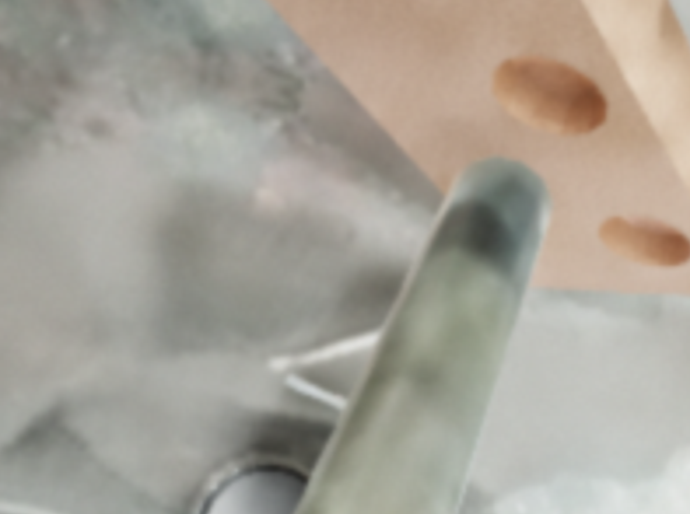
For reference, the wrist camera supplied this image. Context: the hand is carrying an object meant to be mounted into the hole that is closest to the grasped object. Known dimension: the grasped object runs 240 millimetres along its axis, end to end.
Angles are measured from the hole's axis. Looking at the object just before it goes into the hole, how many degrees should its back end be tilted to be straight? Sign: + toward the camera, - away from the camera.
-26.6°

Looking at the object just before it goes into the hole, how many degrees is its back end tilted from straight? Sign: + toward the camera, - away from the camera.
+26.6°

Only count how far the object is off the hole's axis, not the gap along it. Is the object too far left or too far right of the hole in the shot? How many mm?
Left, 2 mm

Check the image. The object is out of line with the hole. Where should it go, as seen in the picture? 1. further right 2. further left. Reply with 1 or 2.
1

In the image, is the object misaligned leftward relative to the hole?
Yes
